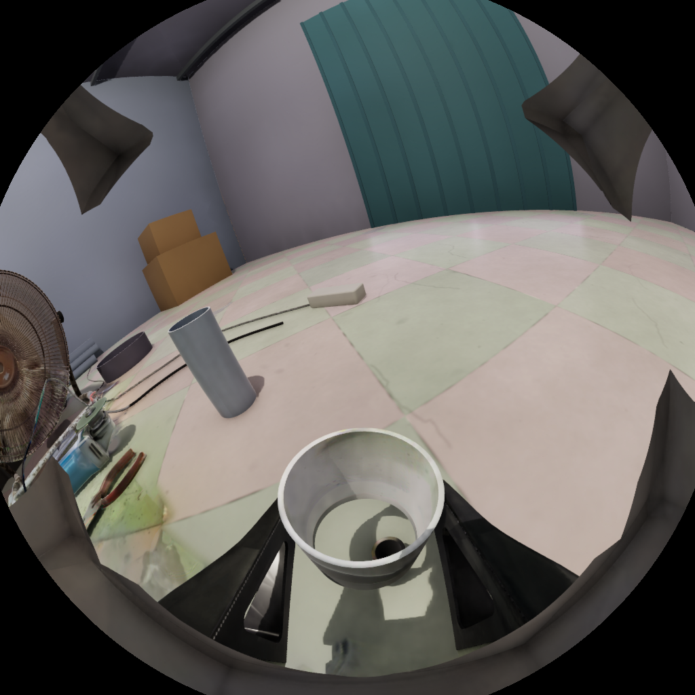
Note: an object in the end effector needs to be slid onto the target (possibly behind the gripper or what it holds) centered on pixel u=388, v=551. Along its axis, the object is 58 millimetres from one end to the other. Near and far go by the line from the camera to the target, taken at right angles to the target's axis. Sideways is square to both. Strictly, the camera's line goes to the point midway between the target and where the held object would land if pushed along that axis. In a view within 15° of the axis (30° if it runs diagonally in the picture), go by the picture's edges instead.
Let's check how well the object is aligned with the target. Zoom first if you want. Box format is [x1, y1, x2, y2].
[270, 460, 450, 640]
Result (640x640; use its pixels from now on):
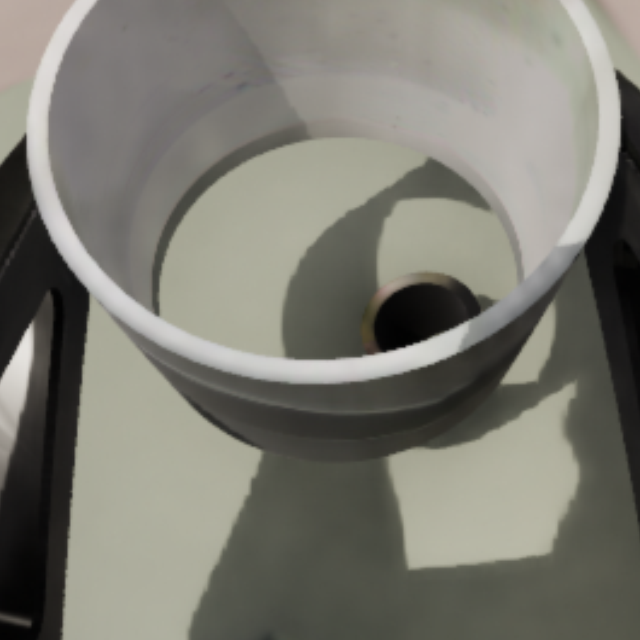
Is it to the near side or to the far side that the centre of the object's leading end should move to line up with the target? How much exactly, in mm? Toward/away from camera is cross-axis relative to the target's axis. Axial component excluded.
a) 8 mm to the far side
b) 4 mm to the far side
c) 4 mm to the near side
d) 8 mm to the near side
d
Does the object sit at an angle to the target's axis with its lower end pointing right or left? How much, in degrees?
Left, 10.1 degrees
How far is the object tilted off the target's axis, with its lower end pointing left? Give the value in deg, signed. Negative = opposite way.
+10.1
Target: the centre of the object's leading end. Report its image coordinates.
[337, 285]
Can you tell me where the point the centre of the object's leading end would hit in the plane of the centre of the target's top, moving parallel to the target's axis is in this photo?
[357, 307]
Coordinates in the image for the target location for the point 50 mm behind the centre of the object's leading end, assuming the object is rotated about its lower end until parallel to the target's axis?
[222, 148]
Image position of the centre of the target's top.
[420, 324]
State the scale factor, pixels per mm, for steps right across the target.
6.7
